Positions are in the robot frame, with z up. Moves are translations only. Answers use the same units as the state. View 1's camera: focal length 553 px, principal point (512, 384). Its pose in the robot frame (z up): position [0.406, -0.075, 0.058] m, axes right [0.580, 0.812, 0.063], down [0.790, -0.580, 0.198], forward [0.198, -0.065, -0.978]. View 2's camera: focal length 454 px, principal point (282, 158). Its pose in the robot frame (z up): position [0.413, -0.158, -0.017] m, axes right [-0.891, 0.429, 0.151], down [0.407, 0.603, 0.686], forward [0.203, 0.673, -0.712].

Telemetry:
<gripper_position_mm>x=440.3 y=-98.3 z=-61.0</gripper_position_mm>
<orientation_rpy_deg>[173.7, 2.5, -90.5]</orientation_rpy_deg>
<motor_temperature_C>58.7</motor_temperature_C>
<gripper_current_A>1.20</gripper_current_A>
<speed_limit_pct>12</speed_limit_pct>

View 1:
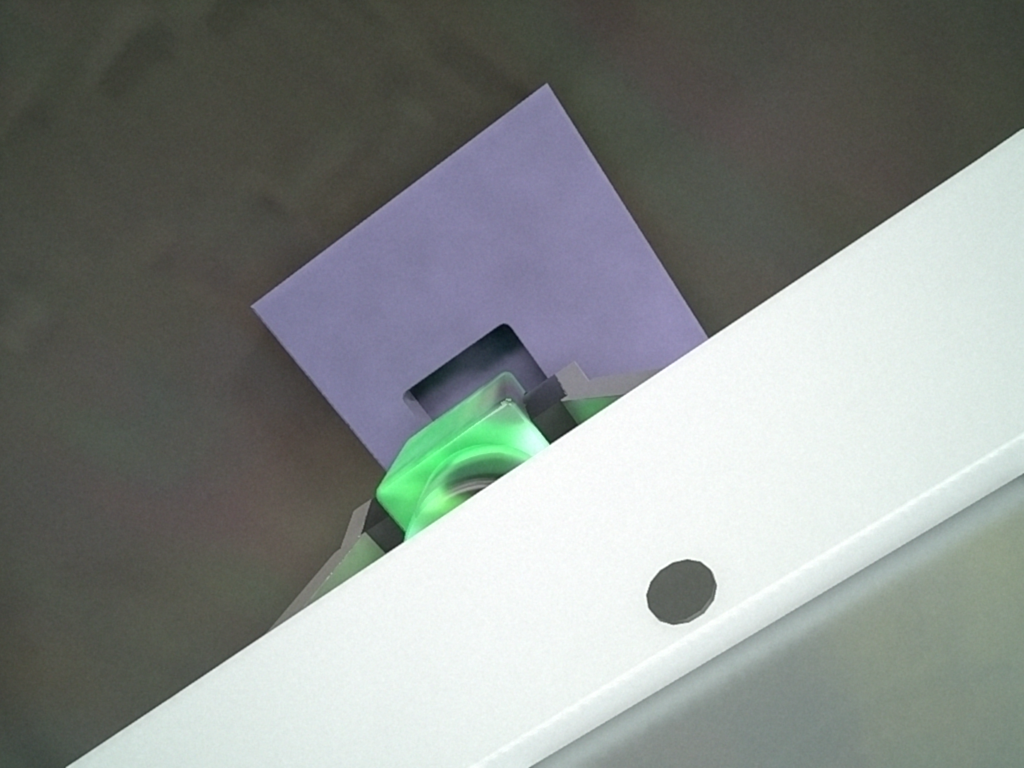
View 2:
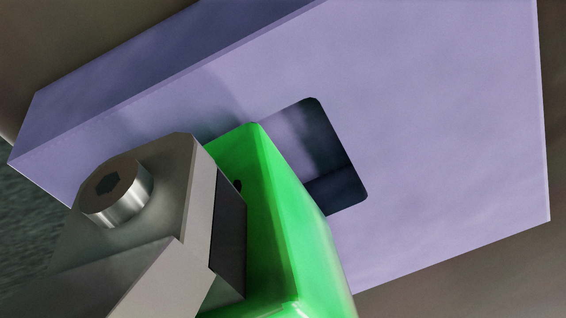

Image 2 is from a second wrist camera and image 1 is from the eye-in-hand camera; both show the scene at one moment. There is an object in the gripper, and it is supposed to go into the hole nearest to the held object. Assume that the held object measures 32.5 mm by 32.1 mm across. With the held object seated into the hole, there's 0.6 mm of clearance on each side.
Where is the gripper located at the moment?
x=440.3 y=-98.3 z=-61.0
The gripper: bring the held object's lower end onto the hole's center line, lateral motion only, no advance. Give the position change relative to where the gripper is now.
x=-8.8 y=5.6 z=0.0
